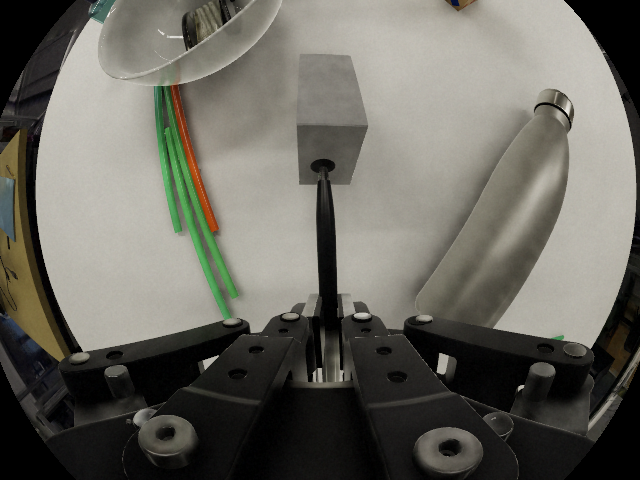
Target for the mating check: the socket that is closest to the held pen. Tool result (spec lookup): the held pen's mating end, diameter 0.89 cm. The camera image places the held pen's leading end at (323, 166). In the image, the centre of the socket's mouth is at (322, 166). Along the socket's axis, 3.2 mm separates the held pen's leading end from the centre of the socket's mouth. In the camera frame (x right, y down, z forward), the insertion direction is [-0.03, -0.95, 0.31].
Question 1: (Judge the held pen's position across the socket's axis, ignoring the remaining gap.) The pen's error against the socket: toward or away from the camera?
Toward

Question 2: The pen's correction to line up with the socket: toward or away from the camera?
Away

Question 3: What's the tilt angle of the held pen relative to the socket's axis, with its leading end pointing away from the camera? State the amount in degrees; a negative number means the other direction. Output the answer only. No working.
-21
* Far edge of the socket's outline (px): (323, 173)
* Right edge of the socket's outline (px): (335, 165)
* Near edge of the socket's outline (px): (322, 158)
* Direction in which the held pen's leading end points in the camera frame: [-0.04, -1.00, -0.06]
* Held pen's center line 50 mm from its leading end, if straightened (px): (328, 274)
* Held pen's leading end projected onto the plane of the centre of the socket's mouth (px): (323, 161)
